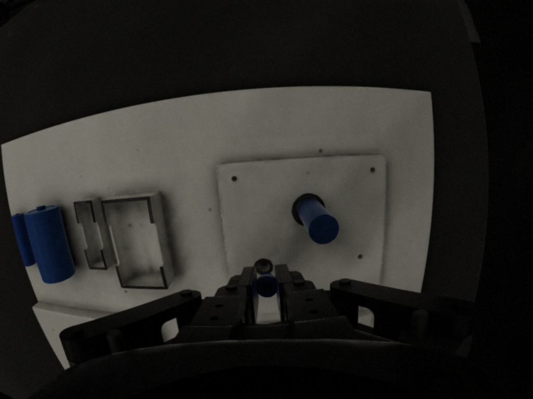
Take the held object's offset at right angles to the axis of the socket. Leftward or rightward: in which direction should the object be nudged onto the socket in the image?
Leftward

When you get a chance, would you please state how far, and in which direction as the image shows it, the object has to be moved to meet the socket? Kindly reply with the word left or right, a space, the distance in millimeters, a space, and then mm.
left 1.9 mm

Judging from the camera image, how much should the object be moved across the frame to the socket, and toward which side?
1.9 mm toward the left

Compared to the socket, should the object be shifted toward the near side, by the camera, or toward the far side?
Toward the near side, 3.4 mm.

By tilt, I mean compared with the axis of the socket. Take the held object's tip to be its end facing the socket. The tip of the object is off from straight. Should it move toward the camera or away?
toward
